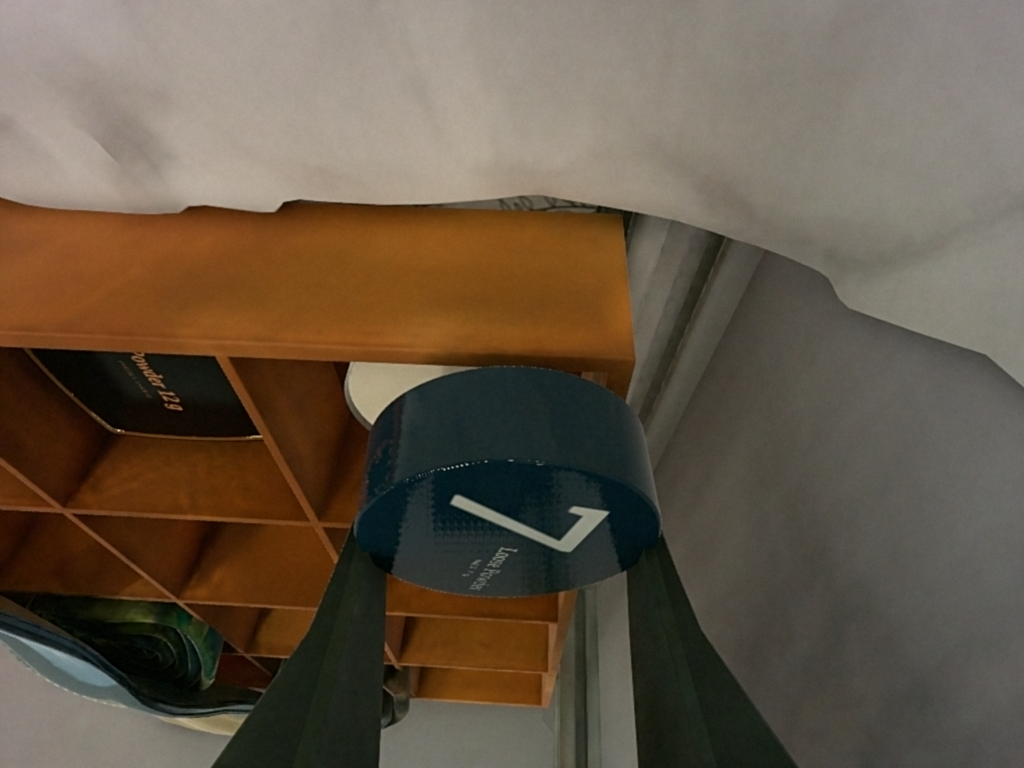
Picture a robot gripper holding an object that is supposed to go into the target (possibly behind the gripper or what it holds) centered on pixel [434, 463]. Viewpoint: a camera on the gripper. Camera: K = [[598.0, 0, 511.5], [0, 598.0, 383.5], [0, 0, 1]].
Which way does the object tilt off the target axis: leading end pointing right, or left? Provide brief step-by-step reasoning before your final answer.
Leading end at (507, 455)
20 mm back along its center line: (508, 543)
If it were straight, that would be at (500, 543)
The difference has a component of 8.0 px right
At about 5.15 px/mm, that's 8.0 / 5.15 = 1.6 mm
Its back end leans asin(1.6 / 20) = 5° that way, so its leading end points left
Answer: left
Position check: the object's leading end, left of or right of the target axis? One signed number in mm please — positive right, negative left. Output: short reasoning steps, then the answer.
Leading end at (507, 455), target at (434, 463)
Gap along the axis ≈ 12.8 mm
Pushed straight in, it lands at (510, 407)
Its miss has a component of 68.8 px right
Scale that way ≈ 4.08 px/mm
Offset = 68.8 / 4.08 = 16.9 mm
Answer: 16.9
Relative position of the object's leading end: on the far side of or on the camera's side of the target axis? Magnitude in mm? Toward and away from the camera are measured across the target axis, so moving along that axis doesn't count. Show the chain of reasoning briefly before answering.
Leading end at (507, 455), target at (434, 463)
Gap along the axis ≈ 12.8 mm
Pushed straight in, it lands at (510, 407)
Its miss has a component of 63.3 px towards the camera
Scale that way ≈ 2.24 px/mm
Offset = 63.3 / 2.24 = 28.3 mm
Answer: 28.3 mm to the camera's side
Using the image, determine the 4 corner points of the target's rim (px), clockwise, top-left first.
(224, 353), (610, 371), (576, 537), (318, 522)
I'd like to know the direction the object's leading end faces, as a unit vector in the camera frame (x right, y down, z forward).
[-0.02, -0.77, 0.64]
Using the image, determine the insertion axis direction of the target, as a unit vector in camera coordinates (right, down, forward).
[0.06, -0.78, 0.63]
